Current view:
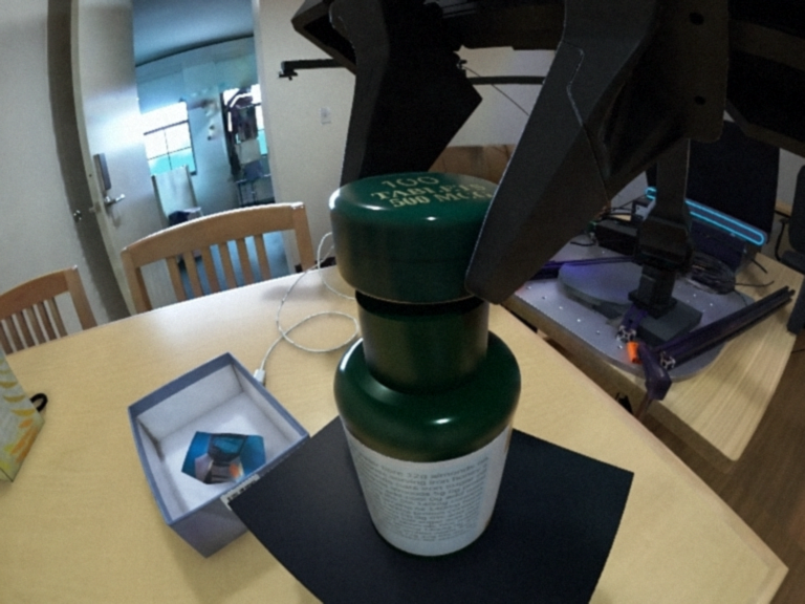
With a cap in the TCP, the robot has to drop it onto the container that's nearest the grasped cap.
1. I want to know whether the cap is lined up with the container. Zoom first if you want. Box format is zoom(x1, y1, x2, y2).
zoom(300, 150, 530, 380)
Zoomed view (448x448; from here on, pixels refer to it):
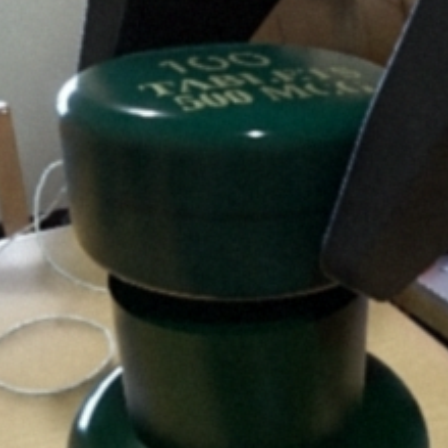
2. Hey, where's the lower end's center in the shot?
[235, 216]
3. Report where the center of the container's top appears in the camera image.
[238, 265]
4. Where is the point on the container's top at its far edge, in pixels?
[235, 215]
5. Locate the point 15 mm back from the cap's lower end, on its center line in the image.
[235, 96]
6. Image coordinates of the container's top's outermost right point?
[369, 258]
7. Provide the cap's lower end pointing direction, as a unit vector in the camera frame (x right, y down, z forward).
[0.03, 0.85, 0.52]
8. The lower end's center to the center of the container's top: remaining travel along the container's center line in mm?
4 mm
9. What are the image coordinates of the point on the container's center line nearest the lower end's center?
[236, 232]
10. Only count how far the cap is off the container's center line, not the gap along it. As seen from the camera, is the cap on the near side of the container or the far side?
far
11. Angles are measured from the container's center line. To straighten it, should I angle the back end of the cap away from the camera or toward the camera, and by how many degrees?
Away from the camera, 2.7 degrees
